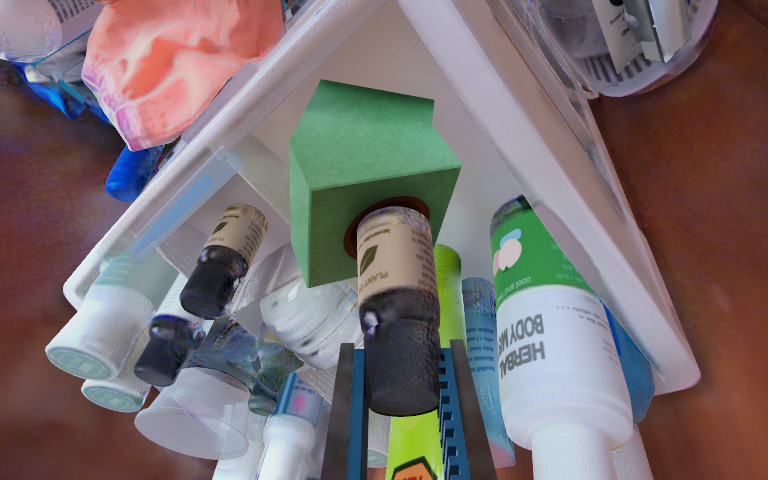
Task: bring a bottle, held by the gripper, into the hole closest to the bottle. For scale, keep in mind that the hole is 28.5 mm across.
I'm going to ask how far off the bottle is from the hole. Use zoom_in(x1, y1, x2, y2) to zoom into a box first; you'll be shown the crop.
zoom_in(200, 110, 540, 450)
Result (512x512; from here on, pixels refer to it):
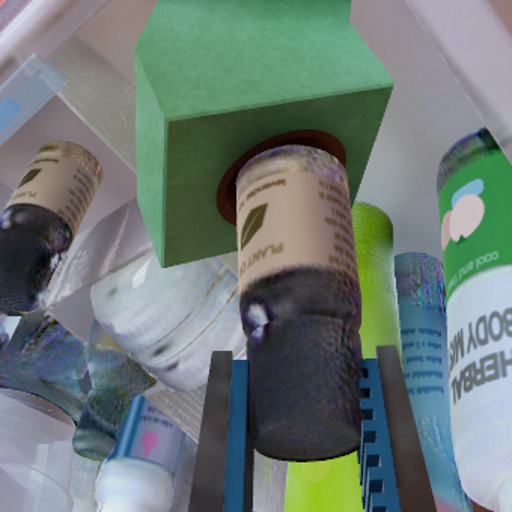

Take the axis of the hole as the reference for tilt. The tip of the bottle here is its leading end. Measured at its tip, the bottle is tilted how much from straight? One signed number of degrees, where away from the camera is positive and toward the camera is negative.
+8°

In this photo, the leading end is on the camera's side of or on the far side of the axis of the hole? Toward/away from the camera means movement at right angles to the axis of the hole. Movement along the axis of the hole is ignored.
Camera's side

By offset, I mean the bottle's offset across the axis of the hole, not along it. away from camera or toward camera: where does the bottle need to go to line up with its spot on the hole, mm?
away from camera, 8.2 mm

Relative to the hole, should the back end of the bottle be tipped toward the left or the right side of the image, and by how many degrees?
Toward the right side, 18 degrees

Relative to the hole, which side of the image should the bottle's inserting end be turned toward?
Left

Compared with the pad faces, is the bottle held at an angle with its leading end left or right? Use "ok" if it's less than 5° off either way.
ok
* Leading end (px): (291, 179)
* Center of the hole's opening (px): (282, 182)
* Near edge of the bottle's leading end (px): (274, 142)
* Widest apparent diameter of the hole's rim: 122 px
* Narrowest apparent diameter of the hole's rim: 72 px
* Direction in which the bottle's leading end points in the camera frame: [-0.04, -0.77, 0.64]
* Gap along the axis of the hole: 6.4 mm
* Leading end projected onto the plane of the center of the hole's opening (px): (280, 159)
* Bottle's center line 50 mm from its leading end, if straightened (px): (400, 379)
